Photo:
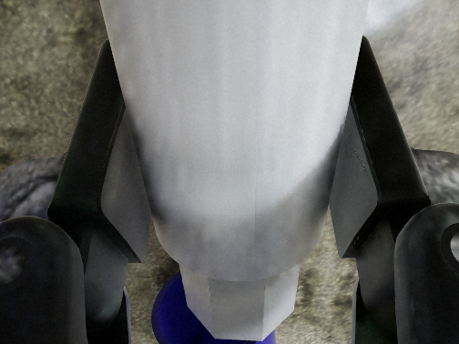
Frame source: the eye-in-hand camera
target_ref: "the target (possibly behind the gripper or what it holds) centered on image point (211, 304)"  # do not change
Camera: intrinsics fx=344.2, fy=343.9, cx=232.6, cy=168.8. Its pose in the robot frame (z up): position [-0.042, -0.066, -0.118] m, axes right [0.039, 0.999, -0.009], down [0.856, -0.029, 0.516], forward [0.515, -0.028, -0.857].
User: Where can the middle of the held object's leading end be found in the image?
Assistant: (240, 289)

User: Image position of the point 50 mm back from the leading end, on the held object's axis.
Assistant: (237, 139)

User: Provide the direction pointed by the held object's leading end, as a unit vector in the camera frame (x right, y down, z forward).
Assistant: [0.03, 0.79, 0.62]

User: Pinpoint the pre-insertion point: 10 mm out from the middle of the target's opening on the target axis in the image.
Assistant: (206, 280)

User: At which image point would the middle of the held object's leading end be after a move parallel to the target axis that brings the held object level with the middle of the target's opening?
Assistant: (243, 306)

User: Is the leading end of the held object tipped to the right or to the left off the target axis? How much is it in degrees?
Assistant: Left, 4 deg

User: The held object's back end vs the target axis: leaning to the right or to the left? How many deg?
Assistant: Right, 4 deg

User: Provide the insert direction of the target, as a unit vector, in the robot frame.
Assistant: [1.00, 0.07, 0.00]

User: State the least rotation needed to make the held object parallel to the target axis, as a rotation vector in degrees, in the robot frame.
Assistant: [1, -7, 5]

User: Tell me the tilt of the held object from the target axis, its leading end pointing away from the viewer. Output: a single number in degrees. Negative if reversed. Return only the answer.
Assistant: 8

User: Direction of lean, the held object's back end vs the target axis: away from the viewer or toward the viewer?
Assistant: Toward

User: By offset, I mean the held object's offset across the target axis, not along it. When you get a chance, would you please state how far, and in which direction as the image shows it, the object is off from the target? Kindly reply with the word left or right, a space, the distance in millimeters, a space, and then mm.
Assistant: right 9.0 mm

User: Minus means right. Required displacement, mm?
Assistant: 9.0 mm

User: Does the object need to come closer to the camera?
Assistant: No.

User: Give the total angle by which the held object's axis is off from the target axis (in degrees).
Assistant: 9 deg

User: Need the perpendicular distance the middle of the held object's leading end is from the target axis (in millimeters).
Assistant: 9.5 mm
